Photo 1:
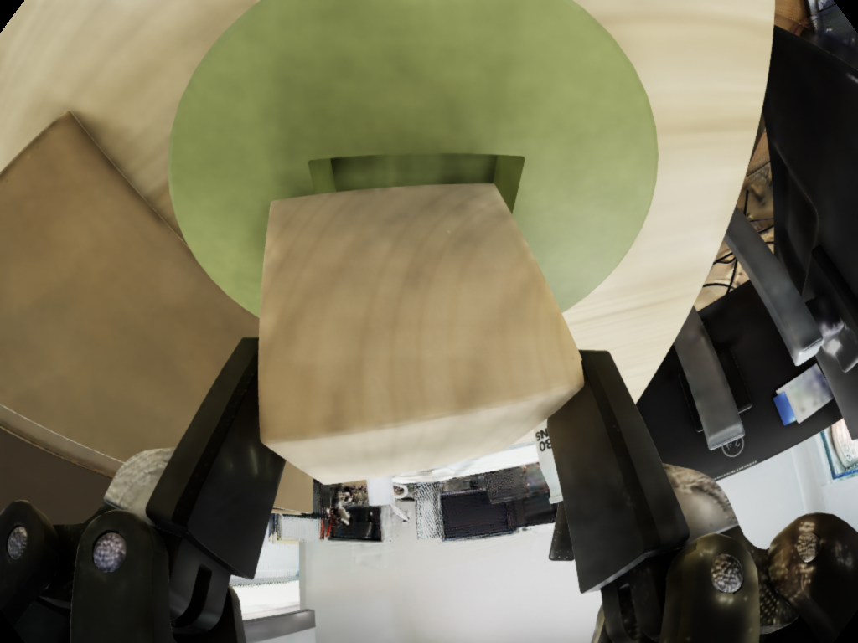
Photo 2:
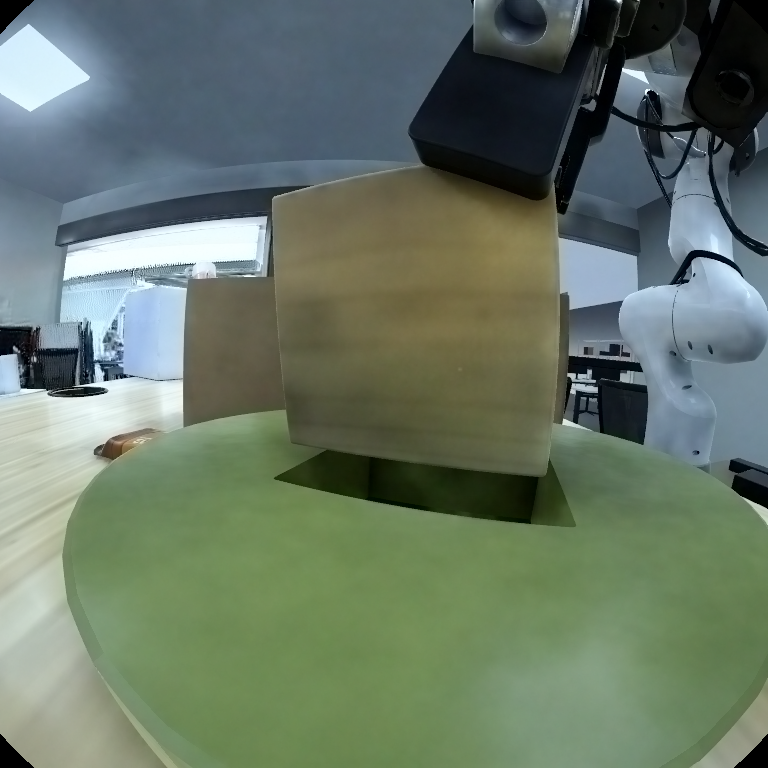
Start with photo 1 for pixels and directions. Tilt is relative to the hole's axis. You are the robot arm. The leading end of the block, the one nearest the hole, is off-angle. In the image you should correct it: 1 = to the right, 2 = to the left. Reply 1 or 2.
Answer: 1
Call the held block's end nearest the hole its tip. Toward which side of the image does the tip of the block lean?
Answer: Left
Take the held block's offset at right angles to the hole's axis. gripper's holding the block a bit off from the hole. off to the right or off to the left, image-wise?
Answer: to the left
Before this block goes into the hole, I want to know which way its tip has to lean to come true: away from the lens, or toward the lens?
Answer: Away from the lens
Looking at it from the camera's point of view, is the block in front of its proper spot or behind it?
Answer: behind
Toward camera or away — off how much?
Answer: 2.9 mm away from the camera.
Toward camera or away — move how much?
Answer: 2.9 mm toward the camera.
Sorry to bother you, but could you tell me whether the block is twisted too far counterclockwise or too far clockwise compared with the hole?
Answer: Clockwise
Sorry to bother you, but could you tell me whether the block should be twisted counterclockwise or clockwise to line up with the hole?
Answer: Counterclockwise
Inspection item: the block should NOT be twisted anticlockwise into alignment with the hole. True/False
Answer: False
